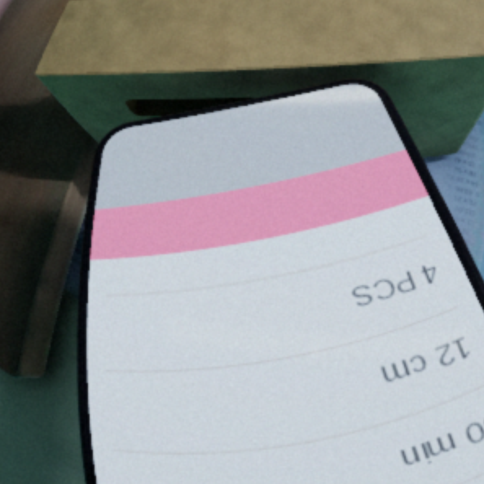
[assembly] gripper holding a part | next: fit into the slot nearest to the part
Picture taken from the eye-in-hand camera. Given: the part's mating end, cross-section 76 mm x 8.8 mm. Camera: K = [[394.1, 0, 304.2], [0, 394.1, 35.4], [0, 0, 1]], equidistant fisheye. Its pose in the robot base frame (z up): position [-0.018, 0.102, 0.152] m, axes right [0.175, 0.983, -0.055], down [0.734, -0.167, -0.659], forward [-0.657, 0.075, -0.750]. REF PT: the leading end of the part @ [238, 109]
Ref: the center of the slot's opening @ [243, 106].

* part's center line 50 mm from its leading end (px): [268, 299]
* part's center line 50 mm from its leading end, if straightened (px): [227, 310]
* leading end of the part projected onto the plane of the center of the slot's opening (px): [240, 79]
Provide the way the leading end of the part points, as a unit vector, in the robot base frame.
[-0.98, -0.05, -0.20]
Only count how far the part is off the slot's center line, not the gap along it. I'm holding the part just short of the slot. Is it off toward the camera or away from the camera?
It's off toward the camera.
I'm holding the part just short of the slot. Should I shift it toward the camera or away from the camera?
I should shift it away from the camera.
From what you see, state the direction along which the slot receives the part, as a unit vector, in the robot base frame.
[-0.99, 0.15, 0.00]
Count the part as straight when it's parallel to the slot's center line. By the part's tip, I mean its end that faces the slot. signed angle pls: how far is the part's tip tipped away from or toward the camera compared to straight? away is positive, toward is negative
+14°
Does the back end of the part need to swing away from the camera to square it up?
Yes
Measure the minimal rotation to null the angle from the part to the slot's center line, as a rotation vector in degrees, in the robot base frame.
[2, 12, -12]
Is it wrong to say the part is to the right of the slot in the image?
Yes
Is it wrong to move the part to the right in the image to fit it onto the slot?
No
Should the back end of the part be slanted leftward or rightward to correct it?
It should be slanted leftward.
